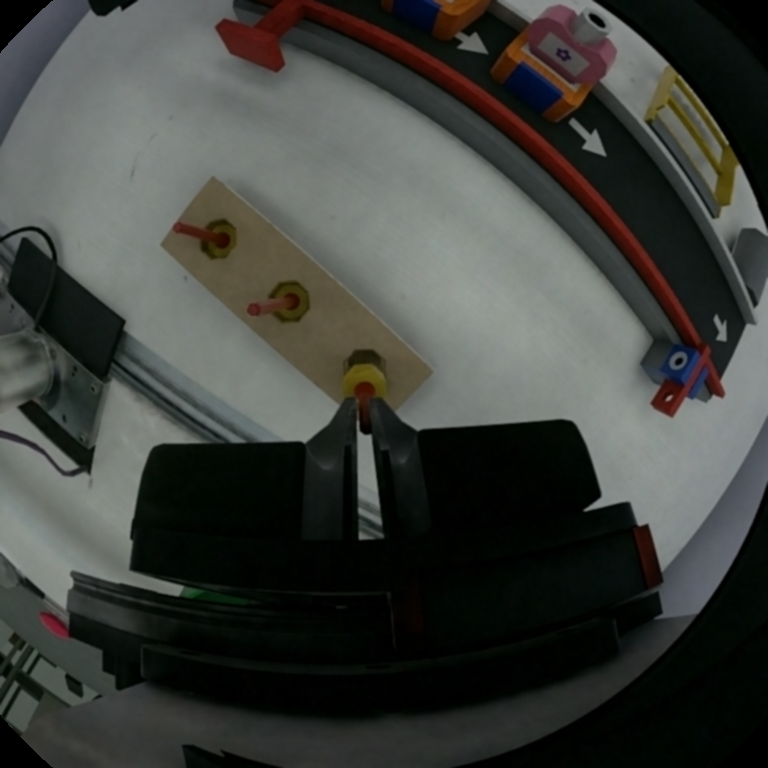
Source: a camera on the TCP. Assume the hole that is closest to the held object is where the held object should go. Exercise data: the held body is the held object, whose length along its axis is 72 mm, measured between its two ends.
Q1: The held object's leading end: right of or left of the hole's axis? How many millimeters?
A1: left, 1 mm
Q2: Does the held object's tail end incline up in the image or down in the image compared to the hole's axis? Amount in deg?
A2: down, 4°
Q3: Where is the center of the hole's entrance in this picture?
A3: (364, 369)
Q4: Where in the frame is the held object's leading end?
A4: (363, 373)
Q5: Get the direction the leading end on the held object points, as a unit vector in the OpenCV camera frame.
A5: [-0.07, -0.33, 0.94]
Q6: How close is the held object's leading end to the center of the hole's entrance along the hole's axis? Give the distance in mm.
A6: Hard to tell when looking along the axis: about 9 to 32 mm. A look from the side would help.
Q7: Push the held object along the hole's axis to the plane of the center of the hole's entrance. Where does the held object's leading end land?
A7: (363, 368)
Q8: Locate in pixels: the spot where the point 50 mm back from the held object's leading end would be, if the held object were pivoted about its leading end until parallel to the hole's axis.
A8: (365, 400)
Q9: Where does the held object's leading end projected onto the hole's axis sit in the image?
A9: (365, 374)
